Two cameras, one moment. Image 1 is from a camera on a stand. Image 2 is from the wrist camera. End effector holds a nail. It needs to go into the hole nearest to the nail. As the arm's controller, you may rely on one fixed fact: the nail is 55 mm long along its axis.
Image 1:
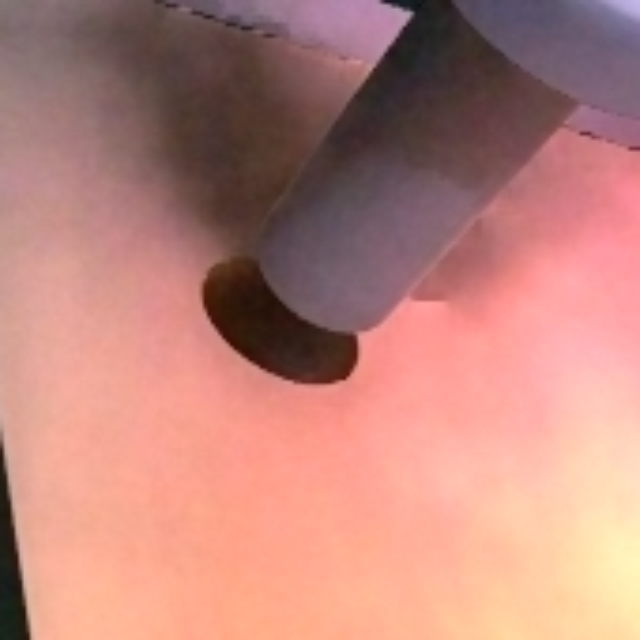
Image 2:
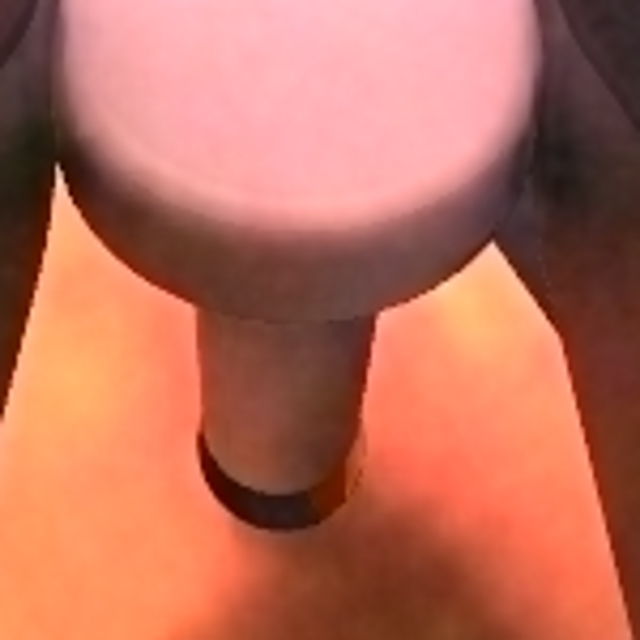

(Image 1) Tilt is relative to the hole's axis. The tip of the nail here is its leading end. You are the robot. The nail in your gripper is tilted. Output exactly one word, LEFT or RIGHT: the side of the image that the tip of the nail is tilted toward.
LEFT

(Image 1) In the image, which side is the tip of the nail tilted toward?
Left

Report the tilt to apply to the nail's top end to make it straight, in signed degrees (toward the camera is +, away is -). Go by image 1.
-9°

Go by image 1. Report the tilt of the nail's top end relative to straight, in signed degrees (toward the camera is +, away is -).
+9°

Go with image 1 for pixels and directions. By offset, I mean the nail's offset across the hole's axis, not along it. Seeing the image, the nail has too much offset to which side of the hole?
The right

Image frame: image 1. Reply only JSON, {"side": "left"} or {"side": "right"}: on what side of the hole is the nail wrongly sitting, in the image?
{"side": "right"}

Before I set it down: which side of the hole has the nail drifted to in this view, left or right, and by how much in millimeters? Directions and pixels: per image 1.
Right, 0.8 millimeters
